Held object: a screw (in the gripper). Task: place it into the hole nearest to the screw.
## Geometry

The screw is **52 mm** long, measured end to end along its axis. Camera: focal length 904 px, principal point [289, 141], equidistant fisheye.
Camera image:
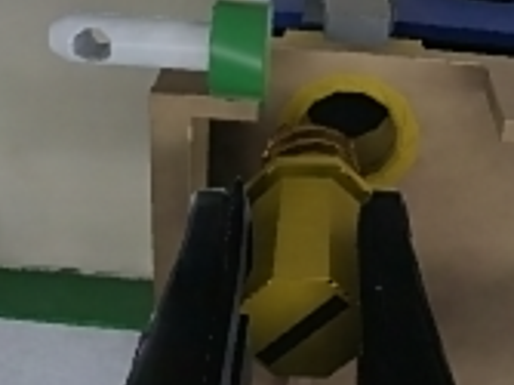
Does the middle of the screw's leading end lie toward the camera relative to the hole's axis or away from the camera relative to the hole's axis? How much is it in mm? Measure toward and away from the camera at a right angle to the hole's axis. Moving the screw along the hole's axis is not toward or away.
away, 3.5 mm
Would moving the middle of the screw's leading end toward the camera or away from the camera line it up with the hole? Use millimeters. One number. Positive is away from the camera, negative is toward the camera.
-3.5
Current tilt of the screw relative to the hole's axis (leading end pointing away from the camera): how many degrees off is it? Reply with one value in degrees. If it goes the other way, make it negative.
0.1
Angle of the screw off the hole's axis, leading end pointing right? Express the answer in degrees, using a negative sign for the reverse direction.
-0.3
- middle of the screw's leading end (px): [311, 156]
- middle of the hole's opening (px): [347, 139]
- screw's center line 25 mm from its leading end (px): [307, 227]
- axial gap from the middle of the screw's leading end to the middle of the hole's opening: 0.8 mm
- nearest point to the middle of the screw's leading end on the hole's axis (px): [347, 141]
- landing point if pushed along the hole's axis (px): [311, 154]
